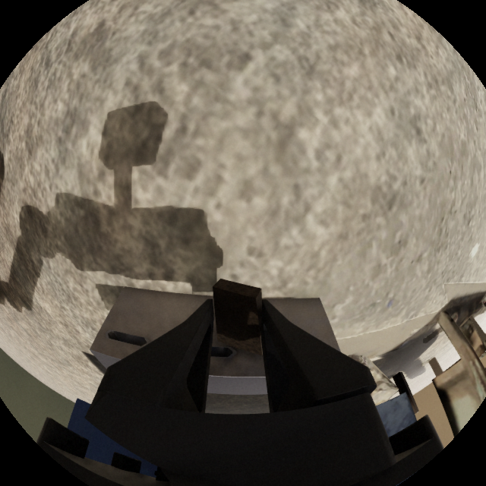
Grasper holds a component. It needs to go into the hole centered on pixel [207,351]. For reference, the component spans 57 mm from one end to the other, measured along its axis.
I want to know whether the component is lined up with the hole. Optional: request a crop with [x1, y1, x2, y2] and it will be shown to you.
[120, 250, 300, 430]
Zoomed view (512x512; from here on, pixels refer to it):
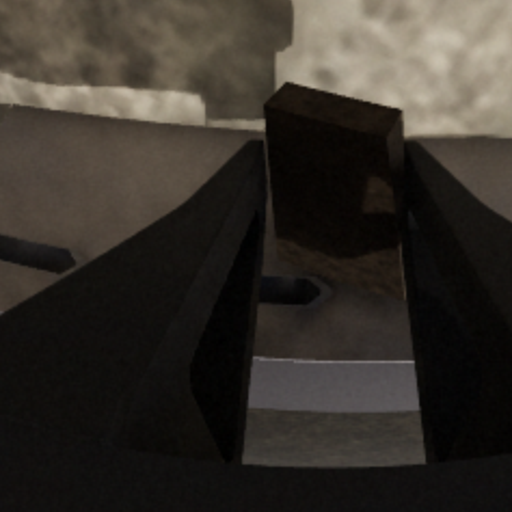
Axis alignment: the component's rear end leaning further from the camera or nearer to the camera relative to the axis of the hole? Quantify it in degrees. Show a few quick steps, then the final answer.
If it were straight, the component would be seen about 30° from end-on
It's seen about 34° from end-on
Its rear end leans 34 - 30 = 4° further from the camera, so its leading end points nearer to the camera
Answer: 4 degrees further
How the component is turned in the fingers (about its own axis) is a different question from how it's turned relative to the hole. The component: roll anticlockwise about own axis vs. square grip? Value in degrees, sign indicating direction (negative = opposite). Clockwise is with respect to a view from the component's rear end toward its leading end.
-24
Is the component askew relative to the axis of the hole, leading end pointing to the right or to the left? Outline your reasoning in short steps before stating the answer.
Leading end at (340, 280)
50 mm back along its center line: (336, 133)
If it were straight, that would be at (355, 145)
The difference has a component of 18.1 px to the left
At about 5.33 px/mm, that's 18.1 / 5.33 = 3.4 mm
Its rear end leans asin(3.4 / 50) = 4° that way, so its leading end points to the right
Answer: right
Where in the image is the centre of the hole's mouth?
(248, 288)
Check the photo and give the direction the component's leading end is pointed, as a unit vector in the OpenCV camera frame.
[0.00, 0.90, 0.44]
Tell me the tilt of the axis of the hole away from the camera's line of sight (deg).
29
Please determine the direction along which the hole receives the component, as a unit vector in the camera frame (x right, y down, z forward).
[-0.07, 0.87, 0.49]
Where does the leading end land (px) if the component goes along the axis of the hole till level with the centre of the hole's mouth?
(338, 289)
